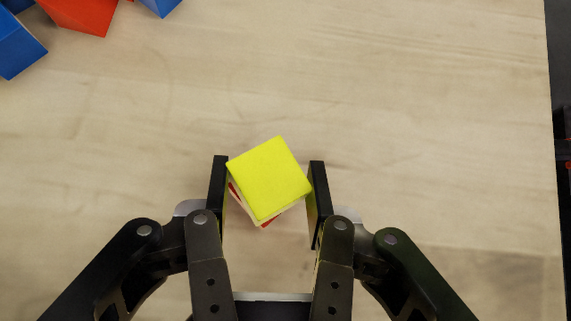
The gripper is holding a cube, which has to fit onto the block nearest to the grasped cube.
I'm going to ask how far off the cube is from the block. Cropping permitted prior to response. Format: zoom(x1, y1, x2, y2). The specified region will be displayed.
zoom(180, 100, 350, 270)
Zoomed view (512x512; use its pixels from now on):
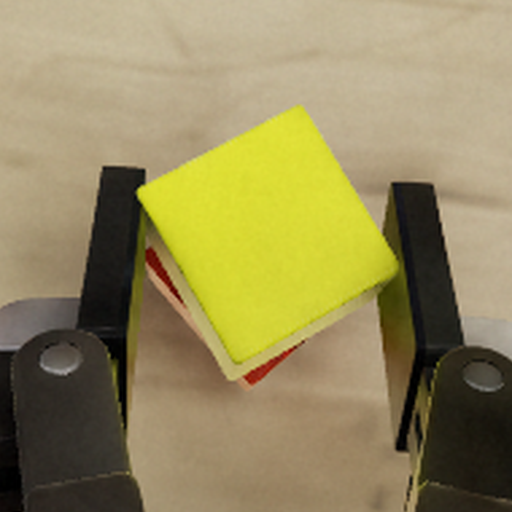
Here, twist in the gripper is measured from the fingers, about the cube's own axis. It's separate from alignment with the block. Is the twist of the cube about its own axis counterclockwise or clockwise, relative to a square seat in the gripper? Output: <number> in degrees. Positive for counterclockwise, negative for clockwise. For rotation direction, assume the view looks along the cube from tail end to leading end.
32
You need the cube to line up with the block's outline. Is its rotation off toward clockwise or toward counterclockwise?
It's off toward clockwise.
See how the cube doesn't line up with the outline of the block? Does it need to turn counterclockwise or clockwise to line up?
counterclockwise
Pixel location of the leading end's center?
[259, 265]
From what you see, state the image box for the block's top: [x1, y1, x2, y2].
[138, 148, 381, 388]
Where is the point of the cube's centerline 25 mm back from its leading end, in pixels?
[267, 235]
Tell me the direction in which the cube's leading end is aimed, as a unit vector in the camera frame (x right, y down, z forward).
[-0.10, 0.26, 0.96]
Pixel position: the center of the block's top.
[260, 265]
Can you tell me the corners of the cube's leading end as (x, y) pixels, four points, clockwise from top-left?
[143, 231], [286, 154], [374, 299], [229, 383]
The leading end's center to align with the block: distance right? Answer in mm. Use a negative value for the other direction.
0
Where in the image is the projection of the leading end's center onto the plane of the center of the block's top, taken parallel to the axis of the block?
[258, 266]
